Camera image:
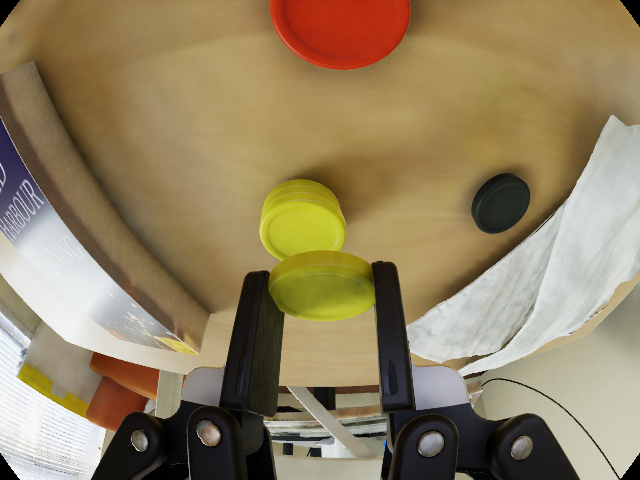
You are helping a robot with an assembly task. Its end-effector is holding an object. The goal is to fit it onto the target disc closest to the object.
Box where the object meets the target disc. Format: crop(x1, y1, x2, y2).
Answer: crop(170, 150, 410, 390)
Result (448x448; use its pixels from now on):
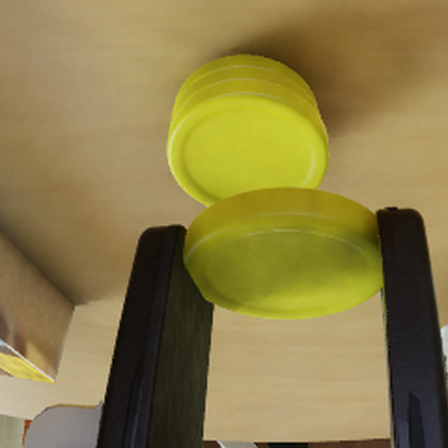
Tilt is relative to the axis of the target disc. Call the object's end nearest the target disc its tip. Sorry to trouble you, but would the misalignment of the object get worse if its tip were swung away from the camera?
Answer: No
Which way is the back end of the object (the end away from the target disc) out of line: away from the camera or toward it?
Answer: Away from the camera
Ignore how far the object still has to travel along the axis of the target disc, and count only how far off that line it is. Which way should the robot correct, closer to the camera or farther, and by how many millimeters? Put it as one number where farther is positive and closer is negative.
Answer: +3 mm
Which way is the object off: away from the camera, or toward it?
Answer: toward
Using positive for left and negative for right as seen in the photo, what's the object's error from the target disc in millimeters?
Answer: -7 mm
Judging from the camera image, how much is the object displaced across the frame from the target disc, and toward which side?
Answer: 7 mm toward the right
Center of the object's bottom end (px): [287, 247]
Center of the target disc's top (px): [247, 162]
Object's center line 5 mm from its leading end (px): [287, 275]
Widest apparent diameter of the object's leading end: 204 px
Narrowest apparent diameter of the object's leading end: 109 px
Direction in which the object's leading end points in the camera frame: [0.01, -0.75, 0.66]
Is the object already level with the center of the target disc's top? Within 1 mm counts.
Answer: No
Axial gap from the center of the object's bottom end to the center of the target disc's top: 23 mm
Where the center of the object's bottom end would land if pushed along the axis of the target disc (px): [286, 152]
